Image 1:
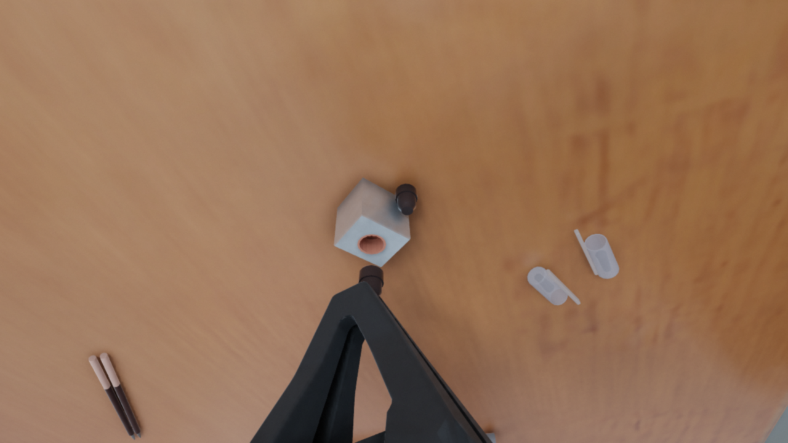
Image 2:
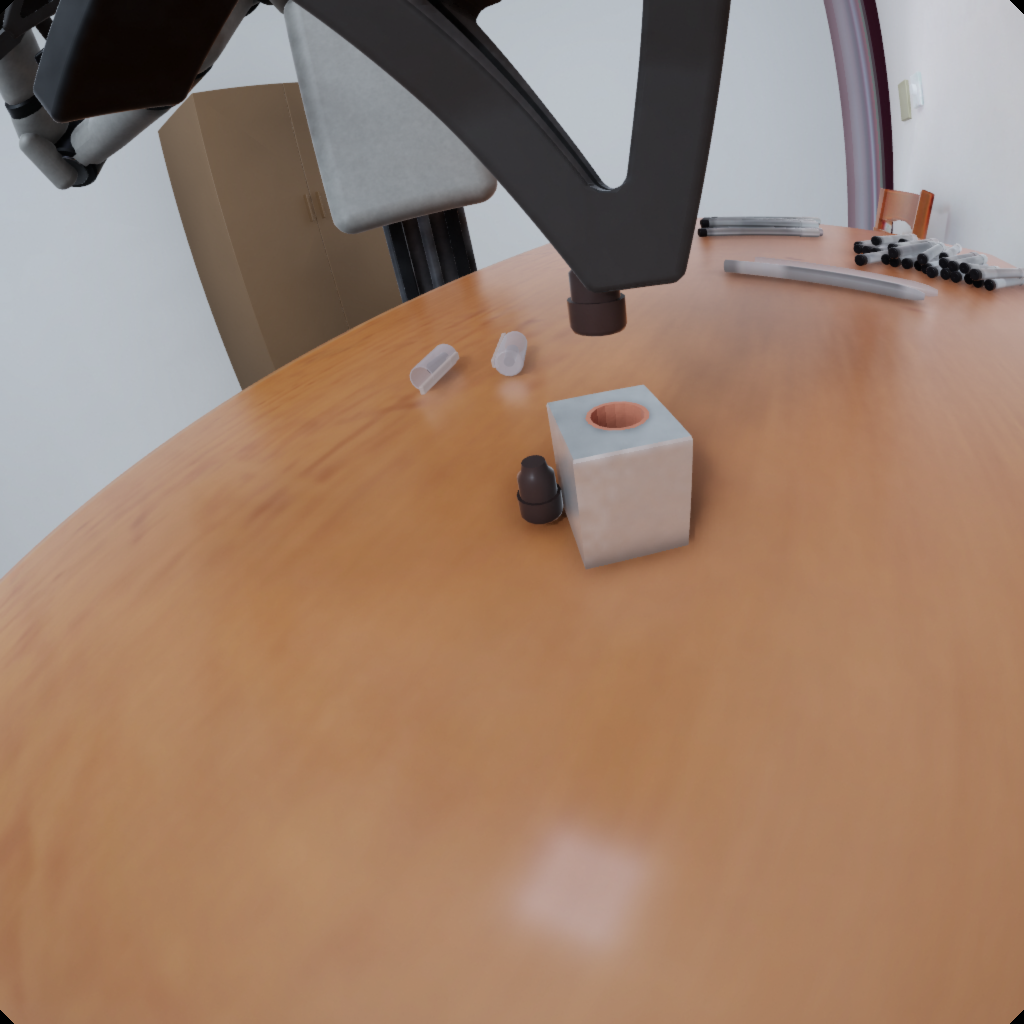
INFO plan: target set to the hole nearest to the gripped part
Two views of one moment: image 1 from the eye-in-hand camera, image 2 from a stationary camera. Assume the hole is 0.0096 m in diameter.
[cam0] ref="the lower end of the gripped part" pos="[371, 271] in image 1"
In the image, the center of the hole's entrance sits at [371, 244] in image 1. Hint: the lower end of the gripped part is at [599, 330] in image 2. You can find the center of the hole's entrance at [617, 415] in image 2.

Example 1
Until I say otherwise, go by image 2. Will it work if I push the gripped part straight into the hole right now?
Not yet. Move the gripped part 1.7 mm to the right and 2.0 mm away from the viewer. Then push it straight in.
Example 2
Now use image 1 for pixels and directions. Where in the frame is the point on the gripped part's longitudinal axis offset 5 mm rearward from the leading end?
[371, 282]
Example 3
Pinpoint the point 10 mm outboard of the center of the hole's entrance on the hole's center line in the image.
[371, 263]
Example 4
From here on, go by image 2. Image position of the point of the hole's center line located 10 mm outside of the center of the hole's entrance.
[612, 362]
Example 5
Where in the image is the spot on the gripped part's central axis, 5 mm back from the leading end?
[596, 301]
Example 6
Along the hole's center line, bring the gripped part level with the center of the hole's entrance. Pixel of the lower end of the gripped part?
[608, 420]
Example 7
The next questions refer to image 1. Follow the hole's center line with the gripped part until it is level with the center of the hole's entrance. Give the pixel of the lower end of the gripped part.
[371, 240]
